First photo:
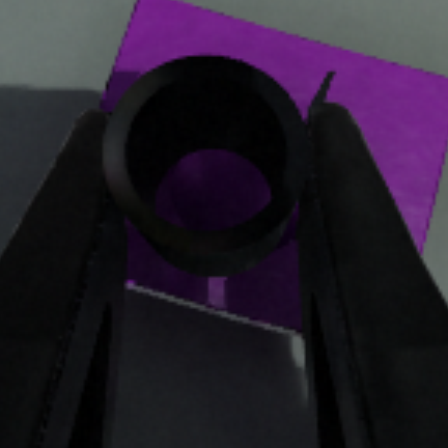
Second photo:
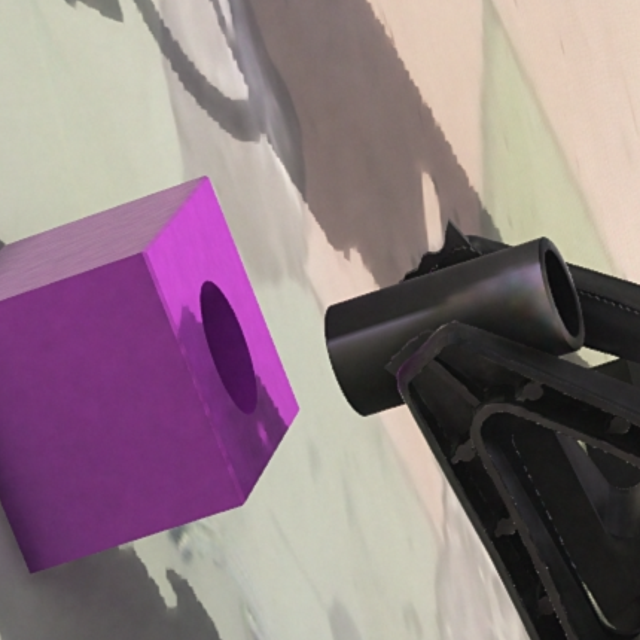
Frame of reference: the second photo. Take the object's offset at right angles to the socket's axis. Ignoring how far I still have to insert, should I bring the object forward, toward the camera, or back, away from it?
I should bring it back.
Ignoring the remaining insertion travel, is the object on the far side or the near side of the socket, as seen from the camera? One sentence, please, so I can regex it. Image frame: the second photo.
It is on the near side.
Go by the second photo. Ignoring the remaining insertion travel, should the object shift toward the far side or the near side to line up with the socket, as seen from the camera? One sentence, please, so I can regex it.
It should shift toward the far side.
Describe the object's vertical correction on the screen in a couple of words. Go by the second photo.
Move it up
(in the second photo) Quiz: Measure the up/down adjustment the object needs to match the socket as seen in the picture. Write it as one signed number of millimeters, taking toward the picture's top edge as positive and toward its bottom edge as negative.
+8 mm
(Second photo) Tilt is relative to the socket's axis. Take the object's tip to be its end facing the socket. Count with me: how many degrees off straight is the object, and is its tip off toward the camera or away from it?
3 degrees, away from the camera.
